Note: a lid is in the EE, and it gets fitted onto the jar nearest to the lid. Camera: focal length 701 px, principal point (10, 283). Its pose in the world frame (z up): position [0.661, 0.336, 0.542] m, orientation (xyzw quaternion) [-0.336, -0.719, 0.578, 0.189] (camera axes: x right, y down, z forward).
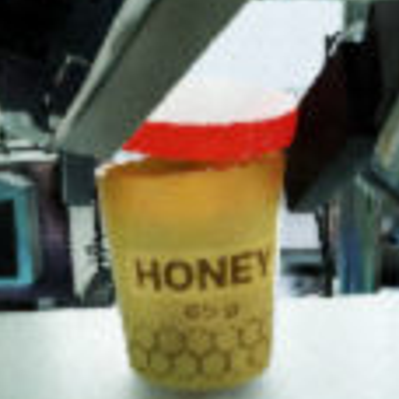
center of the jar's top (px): (186, 160)
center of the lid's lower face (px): (185, 129)
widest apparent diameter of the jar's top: 193 px
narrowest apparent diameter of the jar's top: 22 px
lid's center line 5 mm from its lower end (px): (187, 108)
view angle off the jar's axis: 83°
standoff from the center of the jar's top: 8 mm
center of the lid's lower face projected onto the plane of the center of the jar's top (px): (186, 161)
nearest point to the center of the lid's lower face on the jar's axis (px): (184, 129)
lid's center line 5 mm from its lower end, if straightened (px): (183, 108)
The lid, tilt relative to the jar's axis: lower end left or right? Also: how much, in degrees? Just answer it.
8° left
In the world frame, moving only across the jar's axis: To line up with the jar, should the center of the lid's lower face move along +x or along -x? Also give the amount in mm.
0 mm
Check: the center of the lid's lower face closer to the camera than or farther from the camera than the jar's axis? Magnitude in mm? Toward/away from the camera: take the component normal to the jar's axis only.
Unclear from this view: somewhere between 24 mm closer and 6 mm farther. A closer look or another angle would help.
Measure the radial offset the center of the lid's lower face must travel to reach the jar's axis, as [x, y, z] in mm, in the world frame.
[-0.1, -0.2, 0.0]
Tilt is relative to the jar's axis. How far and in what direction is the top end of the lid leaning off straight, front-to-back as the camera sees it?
11° toward the camera
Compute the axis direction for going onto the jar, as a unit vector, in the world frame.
[0.00, 0.00, -1.00]
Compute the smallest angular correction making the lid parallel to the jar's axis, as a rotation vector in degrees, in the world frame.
[13, -5, 0]
